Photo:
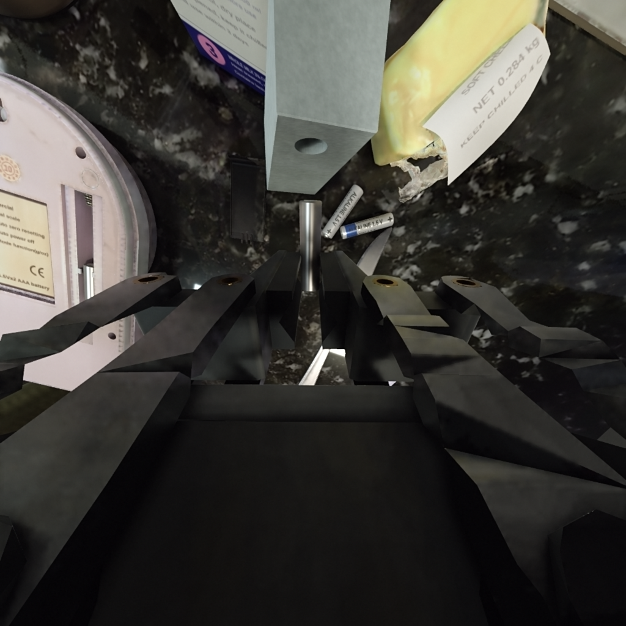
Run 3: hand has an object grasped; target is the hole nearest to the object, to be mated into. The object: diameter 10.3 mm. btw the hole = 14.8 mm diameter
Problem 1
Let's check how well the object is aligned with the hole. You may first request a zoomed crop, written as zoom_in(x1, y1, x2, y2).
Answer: zoom_in(210, 80, 430, 300)
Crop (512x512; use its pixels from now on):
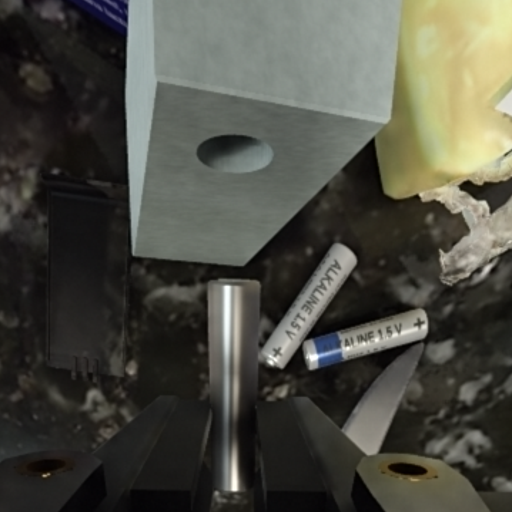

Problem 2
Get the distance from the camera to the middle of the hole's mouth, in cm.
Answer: 11.7 cm

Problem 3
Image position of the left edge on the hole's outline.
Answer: (196, 153)

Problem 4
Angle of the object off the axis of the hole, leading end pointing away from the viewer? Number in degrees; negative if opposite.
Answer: -12

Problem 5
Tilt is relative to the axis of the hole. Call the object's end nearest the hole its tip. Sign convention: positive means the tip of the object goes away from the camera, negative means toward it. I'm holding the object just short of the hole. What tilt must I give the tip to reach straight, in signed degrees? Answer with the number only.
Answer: 12

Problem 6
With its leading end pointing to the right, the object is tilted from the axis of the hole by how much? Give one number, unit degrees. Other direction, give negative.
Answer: -1

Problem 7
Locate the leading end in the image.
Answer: (234, 279)

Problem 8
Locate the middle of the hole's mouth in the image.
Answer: (234, 155)

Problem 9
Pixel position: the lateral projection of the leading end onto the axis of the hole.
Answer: (232, 287)

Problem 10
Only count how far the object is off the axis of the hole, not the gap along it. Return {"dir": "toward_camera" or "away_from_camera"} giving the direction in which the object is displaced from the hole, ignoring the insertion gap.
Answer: {"dir": "toward_camera"}

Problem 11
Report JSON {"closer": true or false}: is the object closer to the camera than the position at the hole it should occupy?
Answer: {"closer": true}

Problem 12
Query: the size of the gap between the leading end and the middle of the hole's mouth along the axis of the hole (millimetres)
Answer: 22.9

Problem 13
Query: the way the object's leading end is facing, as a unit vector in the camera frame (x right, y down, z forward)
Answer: [0.01, -0.86, -0.50]

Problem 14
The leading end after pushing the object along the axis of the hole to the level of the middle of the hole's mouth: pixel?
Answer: (236, 136)
